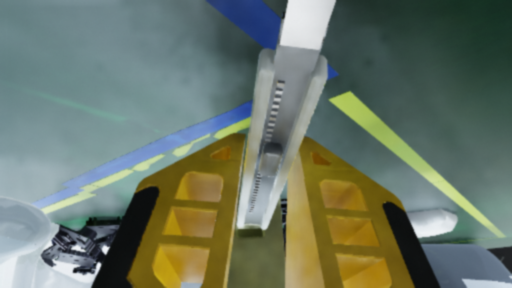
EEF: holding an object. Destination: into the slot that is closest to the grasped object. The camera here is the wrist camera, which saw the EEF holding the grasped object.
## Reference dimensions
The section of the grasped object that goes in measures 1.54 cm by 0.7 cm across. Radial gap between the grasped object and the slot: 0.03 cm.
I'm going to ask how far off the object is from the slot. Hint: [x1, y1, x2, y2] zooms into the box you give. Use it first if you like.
[210, 180, 310, 280]
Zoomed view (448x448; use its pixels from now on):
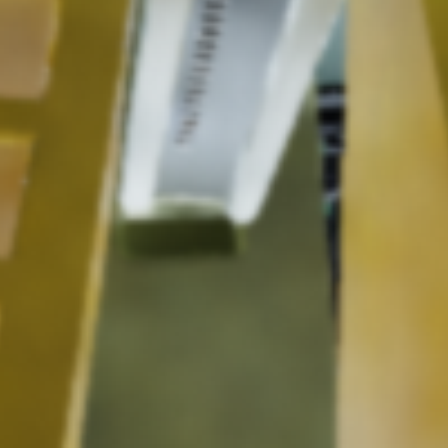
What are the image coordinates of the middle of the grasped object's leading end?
(189, 188)
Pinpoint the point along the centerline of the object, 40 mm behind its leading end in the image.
(224, 54)
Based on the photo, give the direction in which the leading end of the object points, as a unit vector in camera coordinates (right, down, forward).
[-0.09, 0.49, 0.87]
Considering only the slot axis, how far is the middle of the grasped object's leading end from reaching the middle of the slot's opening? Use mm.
Hard to tell when looking along the axis: probably 17 to 39 mm. A look from the side would settle it.
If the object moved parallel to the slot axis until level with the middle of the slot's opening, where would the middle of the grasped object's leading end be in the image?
(179, 226)
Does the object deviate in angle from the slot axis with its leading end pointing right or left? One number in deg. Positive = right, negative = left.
-1
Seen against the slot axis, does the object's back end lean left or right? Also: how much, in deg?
right, 1°
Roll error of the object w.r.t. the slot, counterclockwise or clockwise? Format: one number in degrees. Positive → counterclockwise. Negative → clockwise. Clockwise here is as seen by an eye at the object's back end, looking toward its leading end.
-8
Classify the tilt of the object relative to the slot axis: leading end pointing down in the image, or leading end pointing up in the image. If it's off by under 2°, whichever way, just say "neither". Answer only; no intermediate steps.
down
